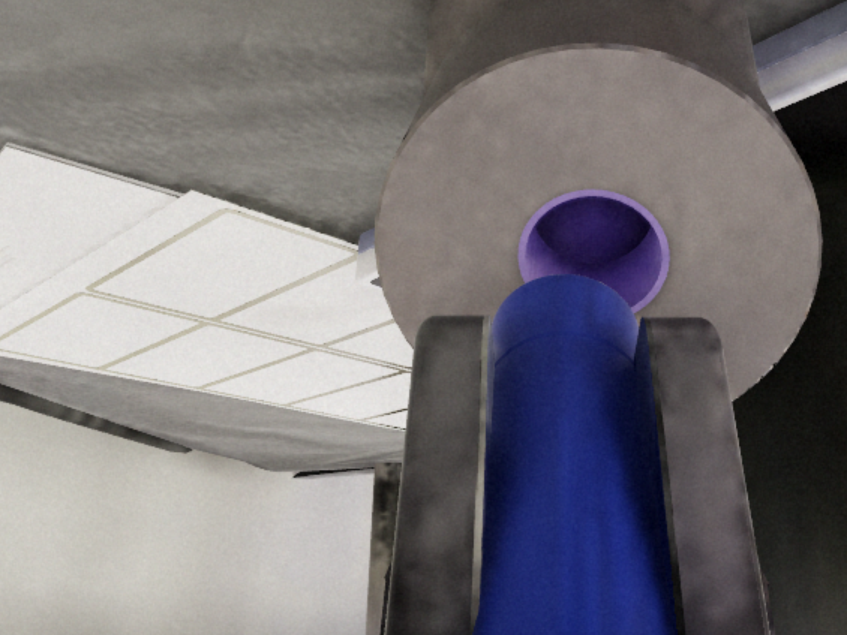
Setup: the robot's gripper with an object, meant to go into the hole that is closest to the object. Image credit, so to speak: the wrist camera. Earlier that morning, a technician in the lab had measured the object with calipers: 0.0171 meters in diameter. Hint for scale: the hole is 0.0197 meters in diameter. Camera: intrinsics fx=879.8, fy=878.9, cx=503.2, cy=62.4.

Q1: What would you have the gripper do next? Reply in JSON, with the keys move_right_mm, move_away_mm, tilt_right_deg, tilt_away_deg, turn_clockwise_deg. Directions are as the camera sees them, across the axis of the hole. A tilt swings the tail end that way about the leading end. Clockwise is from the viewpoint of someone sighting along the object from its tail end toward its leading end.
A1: {"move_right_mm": 3.6, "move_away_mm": 4.7, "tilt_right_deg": -2, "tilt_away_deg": 0, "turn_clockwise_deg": 0}

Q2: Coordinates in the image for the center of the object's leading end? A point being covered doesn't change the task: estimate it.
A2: [564, 337]

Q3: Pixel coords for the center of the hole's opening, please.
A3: [593, 257]

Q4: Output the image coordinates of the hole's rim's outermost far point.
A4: [592, 316]

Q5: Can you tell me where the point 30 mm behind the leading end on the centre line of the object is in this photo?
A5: [568, 555]

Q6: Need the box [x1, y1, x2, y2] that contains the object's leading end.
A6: [490, 272, 639, 400]

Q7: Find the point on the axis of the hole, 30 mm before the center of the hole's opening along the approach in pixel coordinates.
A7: [596, 395]

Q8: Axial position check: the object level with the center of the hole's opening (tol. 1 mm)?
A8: No

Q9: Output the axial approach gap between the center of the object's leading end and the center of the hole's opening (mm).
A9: 26 mm

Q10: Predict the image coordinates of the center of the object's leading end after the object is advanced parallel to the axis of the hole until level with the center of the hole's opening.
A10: [568, 228]

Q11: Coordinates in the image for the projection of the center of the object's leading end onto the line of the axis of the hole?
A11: [595, 373]
